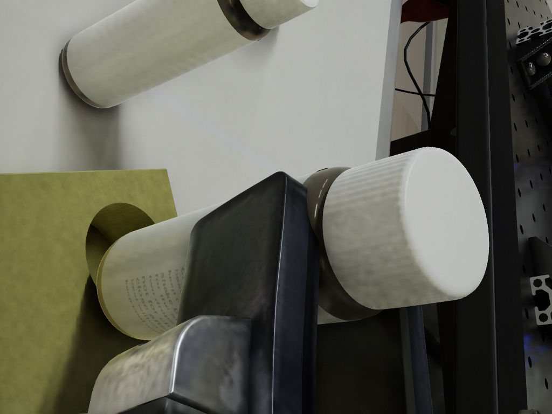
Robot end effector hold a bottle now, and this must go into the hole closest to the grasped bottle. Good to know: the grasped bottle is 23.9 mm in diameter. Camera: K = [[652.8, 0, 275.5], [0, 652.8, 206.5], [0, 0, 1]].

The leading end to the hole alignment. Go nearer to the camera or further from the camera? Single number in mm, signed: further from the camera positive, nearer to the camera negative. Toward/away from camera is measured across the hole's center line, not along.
3
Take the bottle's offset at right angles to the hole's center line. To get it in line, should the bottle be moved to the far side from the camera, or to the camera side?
To the far side from the camera, 3 mm.
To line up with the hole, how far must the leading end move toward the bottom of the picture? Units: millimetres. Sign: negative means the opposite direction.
-7
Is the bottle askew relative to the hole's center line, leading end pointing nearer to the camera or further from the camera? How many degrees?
Further, 13°
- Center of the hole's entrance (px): (129, 255)
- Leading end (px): (142, 285)
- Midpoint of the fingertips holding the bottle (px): (307, 245)
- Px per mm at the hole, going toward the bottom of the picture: 4.4
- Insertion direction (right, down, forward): [-0.82, 0.23, 0.53]
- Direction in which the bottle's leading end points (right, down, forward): [-0.68, 0.20, 0.71]
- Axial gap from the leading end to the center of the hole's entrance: 5 mm
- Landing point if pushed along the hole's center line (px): (127, 289)
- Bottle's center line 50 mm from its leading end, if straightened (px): (341, 238)
